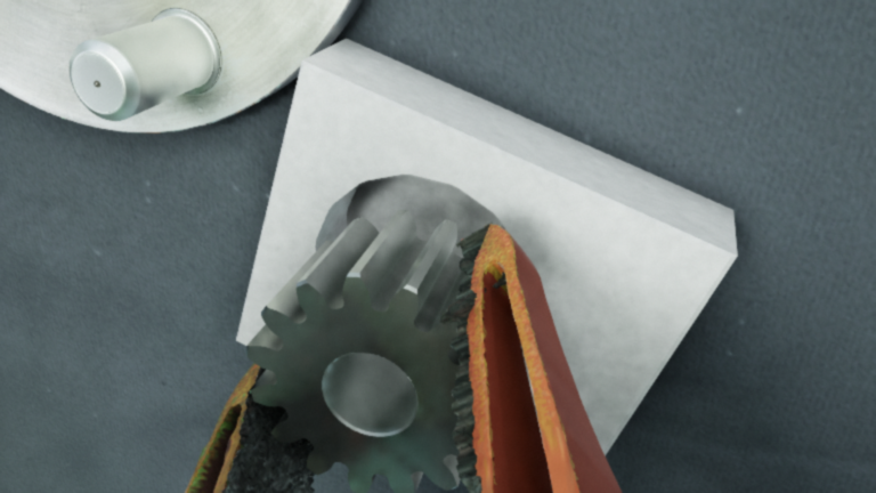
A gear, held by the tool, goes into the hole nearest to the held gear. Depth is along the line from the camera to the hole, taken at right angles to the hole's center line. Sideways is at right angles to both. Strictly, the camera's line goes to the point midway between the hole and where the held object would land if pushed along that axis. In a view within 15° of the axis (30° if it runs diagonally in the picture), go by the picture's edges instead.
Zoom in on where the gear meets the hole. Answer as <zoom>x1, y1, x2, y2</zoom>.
<zoom>320, 80, 720, 480</zoom>
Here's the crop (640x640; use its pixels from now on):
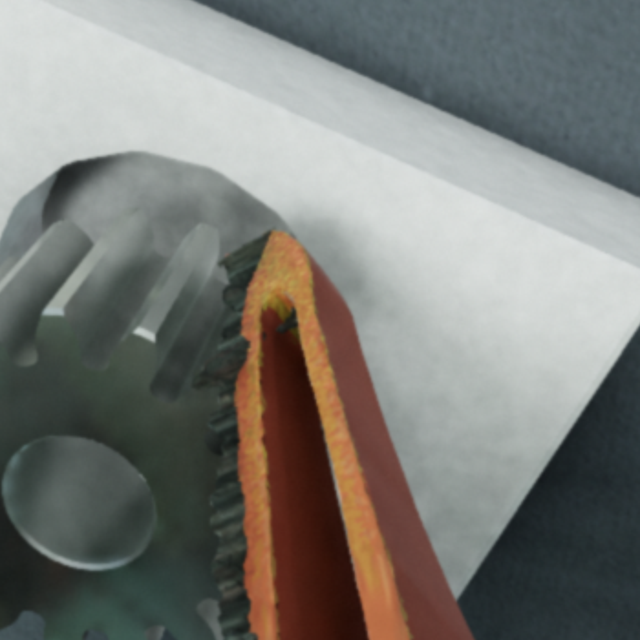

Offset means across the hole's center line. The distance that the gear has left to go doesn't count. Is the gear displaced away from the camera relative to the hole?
Yes

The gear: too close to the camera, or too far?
Too far

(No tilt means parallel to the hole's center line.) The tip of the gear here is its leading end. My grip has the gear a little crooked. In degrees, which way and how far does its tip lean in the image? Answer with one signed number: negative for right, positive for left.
2°

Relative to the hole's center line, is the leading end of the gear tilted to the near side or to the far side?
Far side

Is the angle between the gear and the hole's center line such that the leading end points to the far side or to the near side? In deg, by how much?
3° to the far side
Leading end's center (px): (149, 375)
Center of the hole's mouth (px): (155, 320)
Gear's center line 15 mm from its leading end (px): (110, 445)
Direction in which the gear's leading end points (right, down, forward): [0.24, -0.41, 0.88]
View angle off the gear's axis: 34°
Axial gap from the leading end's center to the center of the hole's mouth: 7.1 mm
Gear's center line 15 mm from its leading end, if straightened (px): (102, 448)
